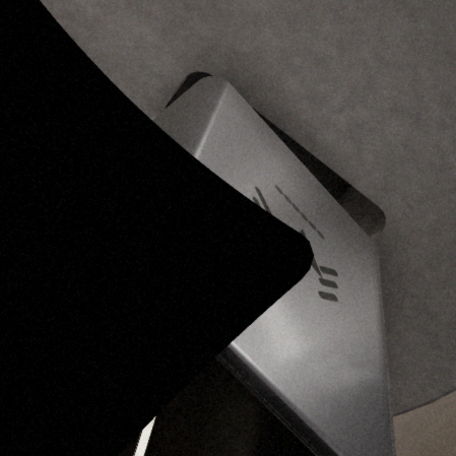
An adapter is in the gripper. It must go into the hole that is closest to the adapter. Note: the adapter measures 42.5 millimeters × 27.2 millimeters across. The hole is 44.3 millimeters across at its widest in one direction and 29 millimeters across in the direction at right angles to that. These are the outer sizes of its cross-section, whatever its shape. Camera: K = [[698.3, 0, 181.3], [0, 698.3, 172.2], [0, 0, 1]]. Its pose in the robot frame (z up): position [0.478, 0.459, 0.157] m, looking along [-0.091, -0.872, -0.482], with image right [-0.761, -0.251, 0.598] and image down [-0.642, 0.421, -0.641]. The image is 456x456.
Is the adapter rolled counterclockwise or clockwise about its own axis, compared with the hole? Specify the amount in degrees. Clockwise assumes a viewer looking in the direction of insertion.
clockwise, 11°
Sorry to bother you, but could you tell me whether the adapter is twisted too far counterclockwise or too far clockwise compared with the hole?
Clockwise
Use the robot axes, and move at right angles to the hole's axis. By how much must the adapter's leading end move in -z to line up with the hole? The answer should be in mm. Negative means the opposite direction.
3.0
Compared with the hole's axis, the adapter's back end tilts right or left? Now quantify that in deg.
right, 3°
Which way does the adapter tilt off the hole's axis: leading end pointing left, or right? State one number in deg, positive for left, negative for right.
3
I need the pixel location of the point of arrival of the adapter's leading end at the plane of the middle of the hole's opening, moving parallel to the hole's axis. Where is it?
(251, 182)
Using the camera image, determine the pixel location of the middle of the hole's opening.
(246, 197)
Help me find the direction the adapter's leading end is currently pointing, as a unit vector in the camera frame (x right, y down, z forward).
[0.20, -0.44, 0.88]
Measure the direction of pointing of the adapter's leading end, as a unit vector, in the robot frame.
[0.05, -1.00, -0.02]
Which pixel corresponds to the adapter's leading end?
(241, 207)
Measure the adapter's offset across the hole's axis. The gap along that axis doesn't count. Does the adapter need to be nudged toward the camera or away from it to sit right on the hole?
Away from it
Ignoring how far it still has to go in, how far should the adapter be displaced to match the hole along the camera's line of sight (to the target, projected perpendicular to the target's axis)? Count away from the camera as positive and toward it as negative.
+3.2 mm
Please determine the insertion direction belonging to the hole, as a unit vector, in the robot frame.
[0.00, -1.00, 0.00]
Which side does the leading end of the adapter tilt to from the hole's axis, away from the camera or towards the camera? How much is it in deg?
0°
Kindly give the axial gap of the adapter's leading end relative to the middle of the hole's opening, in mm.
10.0 mm
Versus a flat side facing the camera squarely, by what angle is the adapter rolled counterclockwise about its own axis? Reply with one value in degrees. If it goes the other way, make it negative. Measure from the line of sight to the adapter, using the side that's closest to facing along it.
-36
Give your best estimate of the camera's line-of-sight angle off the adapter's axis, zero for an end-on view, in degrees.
30°
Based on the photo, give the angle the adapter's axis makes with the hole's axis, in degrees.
3°
